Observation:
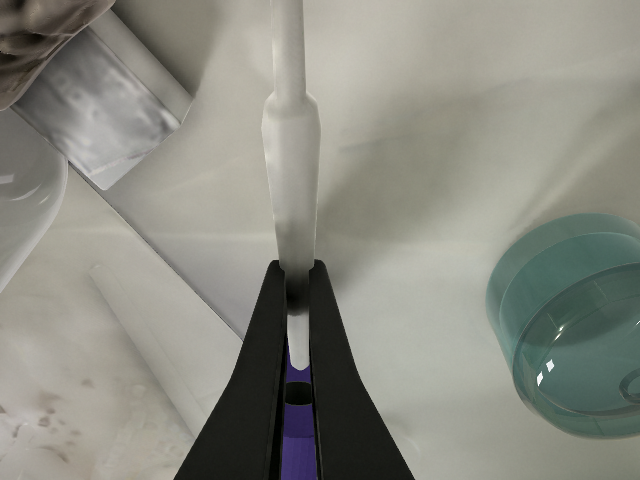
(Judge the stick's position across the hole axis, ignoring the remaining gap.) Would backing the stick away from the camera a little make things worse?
No
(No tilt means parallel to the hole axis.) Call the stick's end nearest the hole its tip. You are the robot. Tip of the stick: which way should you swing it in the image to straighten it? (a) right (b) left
b
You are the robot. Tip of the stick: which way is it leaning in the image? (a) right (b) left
a
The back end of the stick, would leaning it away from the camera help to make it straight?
Yes
